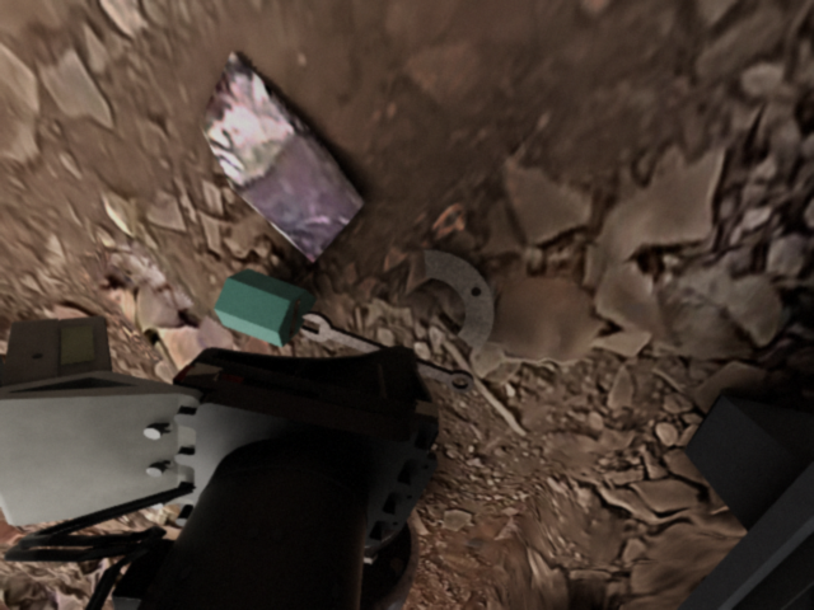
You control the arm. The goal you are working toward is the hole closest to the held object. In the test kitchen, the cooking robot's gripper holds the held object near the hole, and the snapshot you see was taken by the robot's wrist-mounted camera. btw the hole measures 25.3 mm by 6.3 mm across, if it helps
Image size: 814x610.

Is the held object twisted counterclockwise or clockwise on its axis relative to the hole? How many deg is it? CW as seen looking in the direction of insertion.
counterclockwise, 11 deg

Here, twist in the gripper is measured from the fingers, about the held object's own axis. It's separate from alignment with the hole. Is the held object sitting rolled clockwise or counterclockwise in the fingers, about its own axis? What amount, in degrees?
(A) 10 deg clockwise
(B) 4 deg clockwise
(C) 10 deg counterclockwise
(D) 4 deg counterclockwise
C

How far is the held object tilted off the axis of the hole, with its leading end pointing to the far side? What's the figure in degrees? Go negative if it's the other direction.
0

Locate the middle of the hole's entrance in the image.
[294, 318]

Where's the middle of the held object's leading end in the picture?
[302, 321]

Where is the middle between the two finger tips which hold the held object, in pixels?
[390, 353]

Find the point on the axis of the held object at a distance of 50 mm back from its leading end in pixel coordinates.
[371, 347]

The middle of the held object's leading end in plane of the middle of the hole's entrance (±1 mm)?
no

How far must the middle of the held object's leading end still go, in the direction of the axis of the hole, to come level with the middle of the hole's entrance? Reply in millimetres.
6.4 mm

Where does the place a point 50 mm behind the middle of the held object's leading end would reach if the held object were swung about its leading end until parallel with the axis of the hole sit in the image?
[371, 347]

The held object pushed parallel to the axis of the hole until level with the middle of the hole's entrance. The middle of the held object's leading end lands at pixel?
[293, 318]
